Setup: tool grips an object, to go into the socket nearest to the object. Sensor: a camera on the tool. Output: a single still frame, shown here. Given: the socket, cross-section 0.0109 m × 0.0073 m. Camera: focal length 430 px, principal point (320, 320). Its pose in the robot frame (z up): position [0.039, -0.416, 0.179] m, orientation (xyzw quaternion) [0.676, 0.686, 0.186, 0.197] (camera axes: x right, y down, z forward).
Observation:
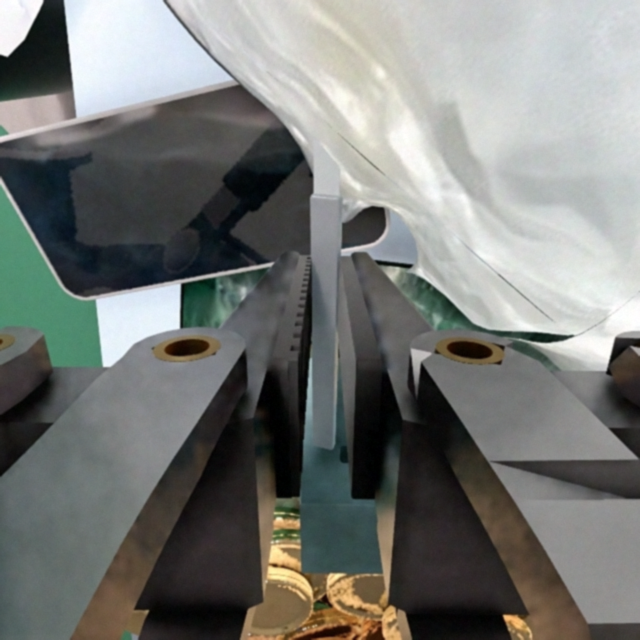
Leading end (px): (323, 444)
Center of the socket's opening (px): (355, 454)
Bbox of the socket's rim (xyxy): [339, 445, 373, 463]
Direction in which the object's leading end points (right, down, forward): [0.00, 0.84, 0.54]

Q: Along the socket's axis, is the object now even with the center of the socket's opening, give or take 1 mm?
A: No
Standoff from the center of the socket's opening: 3 mm
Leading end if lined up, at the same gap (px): (356, 447)
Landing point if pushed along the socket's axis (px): (323, 451)

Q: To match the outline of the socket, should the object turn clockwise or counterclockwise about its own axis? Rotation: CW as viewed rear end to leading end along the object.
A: Counterclockwise

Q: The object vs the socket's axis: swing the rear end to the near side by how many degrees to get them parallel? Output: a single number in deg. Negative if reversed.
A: -1

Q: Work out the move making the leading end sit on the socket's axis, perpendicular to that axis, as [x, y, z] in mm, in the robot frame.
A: [0.0, 10.7, 0.9]

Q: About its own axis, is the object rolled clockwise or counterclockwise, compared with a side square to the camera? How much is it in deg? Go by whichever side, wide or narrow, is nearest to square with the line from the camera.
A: Clockwise, 17°

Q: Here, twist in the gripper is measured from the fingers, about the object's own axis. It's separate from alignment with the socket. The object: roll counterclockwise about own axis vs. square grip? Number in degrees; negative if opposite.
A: -17

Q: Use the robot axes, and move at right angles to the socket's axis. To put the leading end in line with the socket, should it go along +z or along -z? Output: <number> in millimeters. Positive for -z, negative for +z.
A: -1

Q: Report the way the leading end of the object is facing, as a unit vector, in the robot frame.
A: [1.00, 0.01, -0.02]

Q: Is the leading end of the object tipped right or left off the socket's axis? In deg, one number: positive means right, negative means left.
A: 0

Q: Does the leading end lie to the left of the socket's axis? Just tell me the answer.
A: Yes

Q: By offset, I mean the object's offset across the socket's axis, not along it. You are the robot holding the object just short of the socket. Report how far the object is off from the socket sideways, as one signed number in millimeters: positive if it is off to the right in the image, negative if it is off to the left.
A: -11 mm
